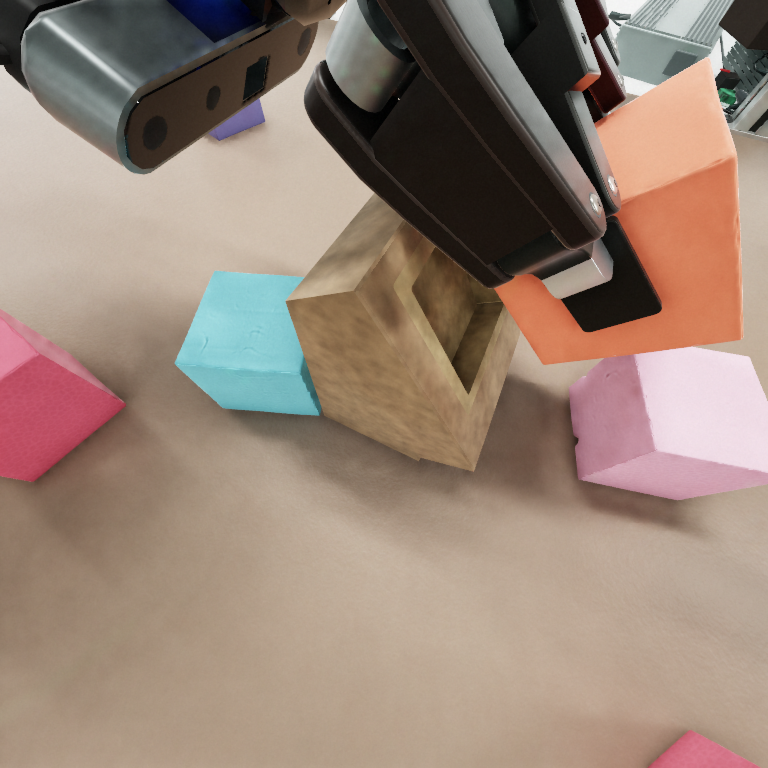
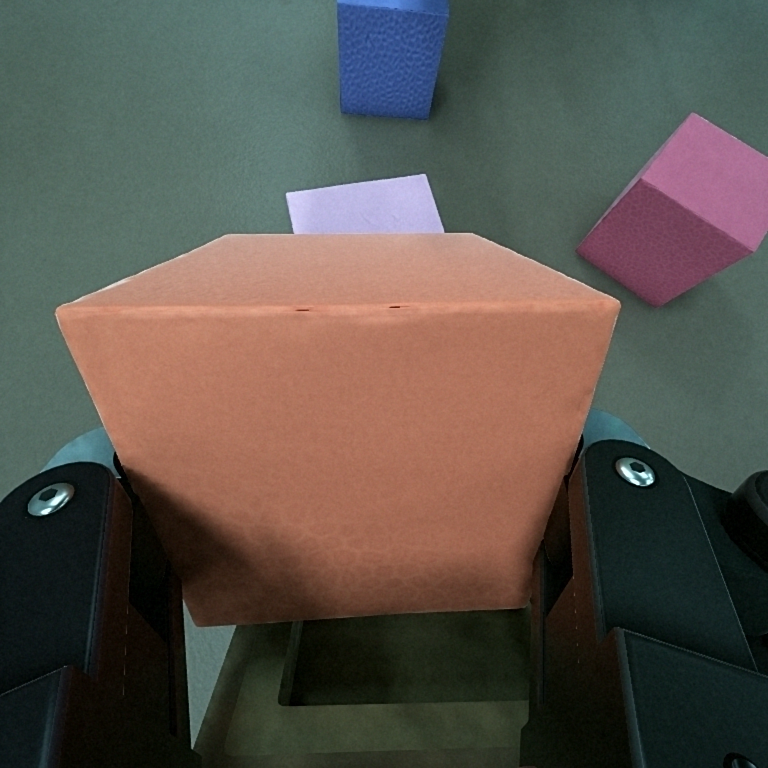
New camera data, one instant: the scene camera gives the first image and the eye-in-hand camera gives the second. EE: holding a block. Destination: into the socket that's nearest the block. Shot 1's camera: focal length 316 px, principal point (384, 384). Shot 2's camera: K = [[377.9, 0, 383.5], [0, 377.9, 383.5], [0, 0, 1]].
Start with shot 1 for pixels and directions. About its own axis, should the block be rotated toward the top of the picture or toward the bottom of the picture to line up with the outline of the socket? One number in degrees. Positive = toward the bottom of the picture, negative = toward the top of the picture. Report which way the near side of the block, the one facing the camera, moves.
-1
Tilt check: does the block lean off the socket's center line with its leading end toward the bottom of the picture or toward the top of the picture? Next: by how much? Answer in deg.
down, 12°
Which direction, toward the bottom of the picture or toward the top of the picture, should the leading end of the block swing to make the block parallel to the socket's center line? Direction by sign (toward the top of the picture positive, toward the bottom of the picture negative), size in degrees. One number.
12
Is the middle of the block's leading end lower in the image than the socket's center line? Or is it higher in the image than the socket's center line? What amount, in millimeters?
higher, 8 mm
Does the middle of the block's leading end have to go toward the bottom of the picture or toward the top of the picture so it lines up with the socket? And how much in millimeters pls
down, 8 mm
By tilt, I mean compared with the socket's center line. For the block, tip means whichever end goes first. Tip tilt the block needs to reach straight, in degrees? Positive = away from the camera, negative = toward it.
-5°
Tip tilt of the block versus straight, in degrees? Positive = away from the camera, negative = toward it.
+5°
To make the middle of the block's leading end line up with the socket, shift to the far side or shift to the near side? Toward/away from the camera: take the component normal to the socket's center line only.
near side
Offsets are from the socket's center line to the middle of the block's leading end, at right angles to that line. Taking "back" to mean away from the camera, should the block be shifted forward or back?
forward
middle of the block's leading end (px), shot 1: (525, 271)
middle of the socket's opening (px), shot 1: (469, 296)
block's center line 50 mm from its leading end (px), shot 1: (681, 217)
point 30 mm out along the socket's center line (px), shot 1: (543, 289)
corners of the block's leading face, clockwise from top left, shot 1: (510, 171), (558, 278), (540, 369), (475, 260)
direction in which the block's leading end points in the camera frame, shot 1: [-0.68, 0.09, 0.72]
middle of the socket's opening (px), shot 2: (429, 569)
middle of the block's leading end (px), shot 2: (363, 498)
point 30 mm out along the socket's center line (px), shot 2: (439, 468)
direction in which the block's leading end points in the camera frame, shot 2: [0.00, 0.87, 0.49]
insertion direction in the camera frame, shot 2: [-0.05, 0.95, 0.29]
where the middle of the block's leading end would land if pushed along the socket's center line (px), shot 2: (361, 558)
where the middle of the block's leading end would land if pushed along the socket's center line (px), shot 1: (483, 277)
